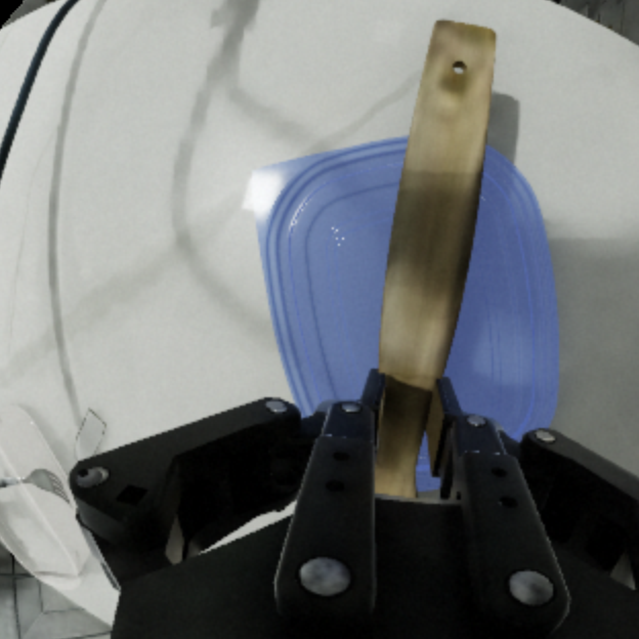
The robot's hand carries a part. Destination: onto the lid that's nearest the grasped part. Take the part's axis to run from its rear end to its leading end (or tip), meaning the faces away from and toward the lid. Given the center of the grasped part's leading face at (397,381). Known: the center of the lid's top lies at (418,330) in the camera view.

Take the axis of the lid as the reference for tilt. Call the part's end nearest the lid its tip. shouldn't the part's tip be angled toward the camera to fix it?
no
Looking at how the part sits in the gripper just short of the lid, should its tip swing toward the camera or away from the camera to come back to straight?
Its tip should swing 5° away from the camera.
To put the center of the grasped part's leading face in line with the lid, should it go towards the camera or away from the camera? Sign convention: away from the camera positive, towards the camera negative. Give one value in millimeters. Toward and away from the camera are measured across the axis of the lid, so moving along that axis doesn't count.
-15
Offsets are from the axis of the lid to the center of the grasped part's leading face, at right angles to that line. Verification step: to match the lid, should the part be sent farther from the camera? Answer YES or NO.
NO
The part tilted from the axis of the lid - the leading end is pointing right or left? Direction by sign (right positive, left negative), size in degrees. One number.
2
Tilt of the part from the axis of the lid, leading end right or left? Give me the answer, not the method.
Right
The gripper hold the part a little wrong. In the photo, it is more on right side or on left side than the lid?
Left side
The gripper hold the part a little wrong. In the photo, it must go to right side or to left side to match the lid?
Right side
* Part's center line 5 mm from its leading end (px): (396,386)
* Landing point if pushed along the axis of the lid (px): (397,366)
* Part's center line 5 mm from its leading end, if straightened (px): (396,385)
